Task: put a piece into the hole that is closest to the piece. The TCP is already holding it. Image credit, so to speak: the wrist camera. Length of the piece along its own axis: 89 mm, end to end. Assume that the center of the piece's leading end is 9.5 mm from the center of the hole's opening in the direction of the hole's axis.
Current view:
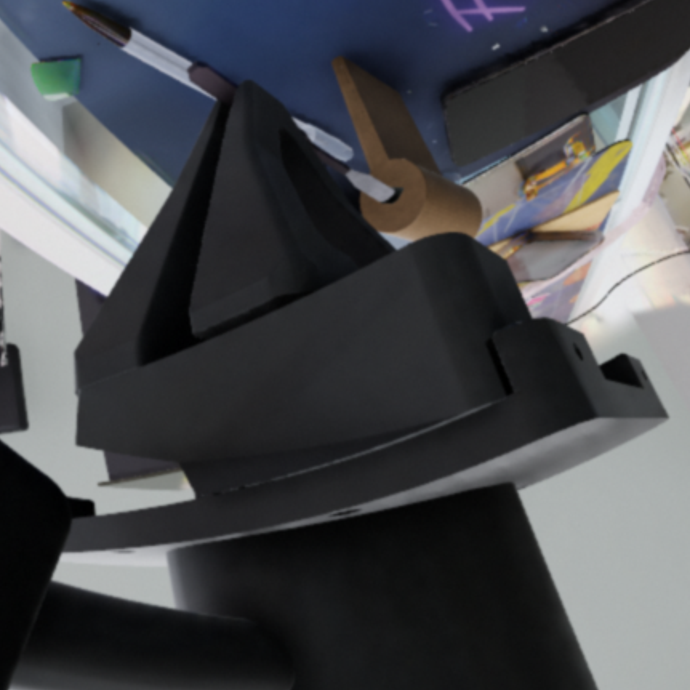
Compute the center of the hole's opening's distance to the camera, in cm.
22.2 cm

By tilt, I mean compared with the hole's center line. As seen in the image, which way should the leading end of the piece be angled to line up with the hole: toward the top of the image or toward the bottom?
top

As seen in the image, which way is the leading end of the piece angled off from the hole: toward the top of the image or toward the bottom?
bottom

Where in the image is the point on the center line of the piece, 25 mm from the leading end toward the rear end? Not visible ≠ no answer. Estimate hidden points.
(347, 171)

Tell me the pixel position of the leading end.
(389, 197)

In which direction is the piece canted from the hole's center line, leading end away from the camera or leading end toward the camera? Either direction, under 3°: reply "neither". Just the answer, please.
neither

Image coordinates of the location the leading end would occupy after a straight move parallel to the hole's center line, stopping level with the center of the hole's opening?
(404, 203)

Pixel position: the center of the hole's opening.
(392, 195)

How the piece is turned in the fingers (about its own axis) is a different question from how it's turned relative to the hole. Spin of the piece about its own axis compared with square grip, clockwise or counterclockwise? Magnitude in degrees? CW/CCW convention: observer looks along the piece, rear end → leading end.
Counterclockwise, 8°

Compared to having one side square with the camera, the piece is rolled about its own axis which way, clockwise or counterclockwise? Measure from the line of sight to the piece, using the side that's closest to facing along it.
Clockwise

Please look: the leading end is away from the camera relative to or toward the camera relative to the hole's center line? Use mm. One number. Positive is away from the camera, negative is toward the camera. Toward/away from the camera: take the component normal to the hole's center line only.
-6
